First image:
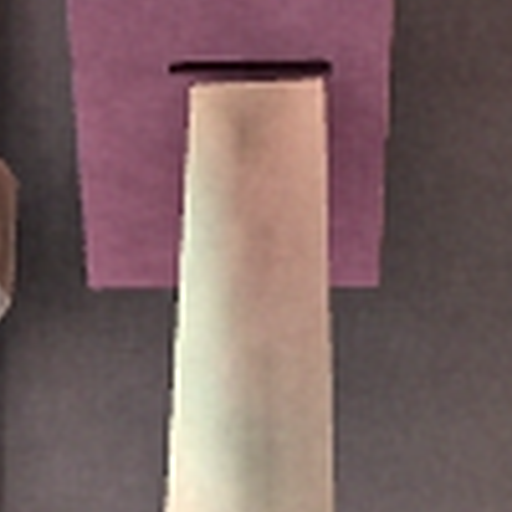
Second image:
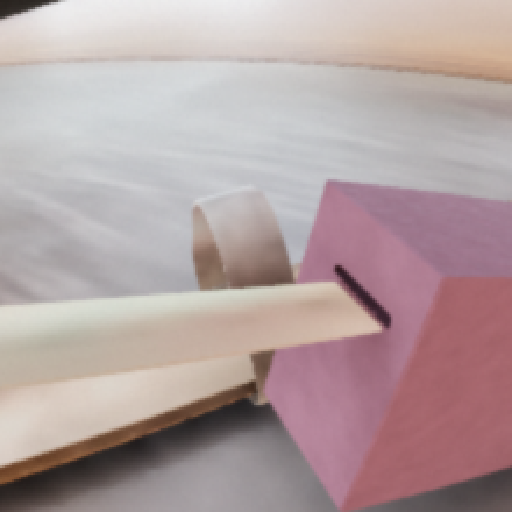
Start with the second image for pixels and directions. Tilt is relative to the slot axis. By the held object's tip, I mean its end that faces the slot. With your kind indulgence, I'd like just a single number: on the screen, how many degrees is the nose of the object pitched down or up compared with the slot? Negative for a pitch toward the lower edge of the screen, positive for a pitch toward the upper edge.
+5°

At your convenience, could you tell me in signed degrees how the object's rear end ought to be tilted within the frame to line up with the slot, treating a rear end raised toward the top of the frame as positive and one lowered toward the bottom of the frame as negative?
+5°

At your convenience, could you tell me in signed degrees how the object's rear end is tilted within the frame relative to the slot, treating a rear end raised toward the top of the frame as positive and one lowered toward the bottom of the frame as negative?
-5°

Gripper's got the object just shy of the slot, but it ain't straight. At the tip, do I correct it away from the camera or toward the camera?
Away

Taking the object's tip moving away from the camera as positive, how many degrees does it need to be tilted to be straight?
3°

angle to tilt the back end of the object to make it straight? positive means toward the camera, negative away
+3°

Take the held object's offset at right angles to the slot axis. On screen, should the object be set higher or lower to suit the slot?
higher
